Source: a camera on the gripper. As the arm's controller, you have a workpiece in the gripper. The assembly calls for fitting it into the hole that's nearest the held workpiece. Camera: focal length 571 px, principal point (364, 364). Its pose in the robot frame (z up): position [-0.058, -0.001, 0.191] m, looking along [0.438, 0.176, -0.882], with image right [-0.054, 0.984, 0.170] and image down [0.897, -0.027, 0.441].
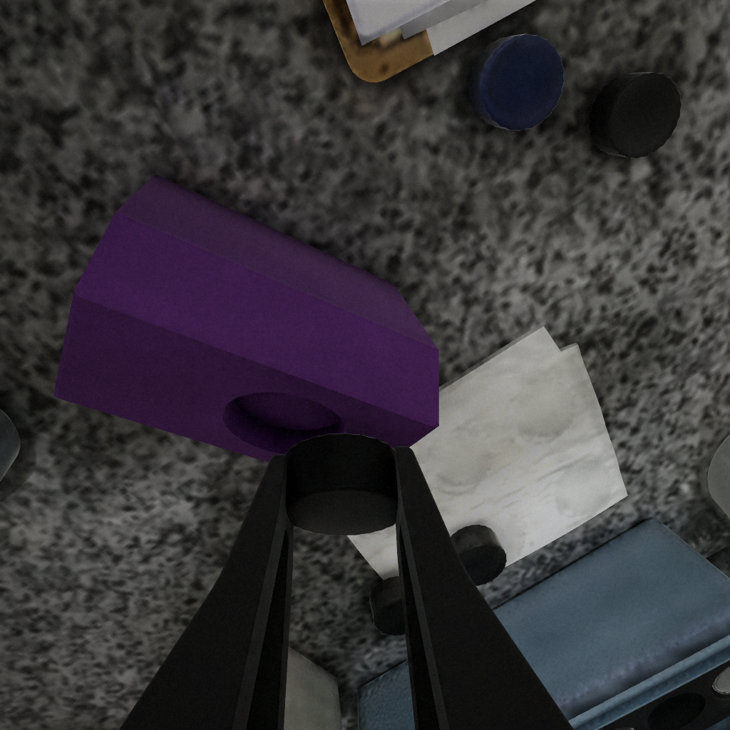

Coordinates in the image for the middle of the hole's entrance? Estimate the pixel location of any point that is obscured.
(284, 426)
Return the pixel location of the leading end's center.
(341, 460)
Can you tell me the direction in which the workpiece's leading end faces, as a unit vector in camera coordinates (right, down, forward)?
[-0.04, -0.80, 0.60]
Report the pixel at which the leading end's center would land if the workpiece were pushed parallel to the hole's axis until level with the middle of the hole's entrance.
(347, 413)
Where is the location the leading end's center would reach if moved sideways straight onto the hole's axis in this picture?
(276, 471)
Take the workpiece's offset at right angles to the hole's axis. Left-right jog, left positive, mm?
15 mm
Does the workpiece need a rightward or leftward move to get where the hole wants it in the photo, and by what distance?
Leftward, 15 mm
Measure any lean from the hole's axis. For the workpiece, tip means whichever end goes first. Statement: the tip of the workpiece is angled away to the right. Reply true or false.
false
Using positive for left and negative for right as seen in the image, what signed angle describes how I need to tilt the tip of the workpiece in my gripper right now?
-7°
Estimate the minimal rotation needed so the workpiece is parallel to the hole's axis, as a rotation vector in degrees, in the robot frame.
[6, 1, -3]
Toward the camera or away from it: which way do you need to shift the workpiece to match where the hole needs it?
Away
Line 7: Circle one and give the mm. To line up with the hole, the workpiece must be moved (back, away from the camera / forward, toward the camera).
Back, away from the camera, 10 mm
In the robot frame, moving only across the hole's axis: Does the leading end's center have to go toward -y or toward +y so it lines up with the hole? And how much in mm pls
15 mm -y
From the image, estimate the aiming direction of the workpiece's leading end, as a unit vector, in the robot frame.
[-0.45, 0.08, -0.89]
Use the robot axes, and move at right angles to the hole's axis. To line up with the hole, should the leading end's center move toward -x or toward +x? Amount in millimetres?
7 mm +x
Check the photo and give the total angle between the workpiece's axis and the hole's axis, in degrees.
7
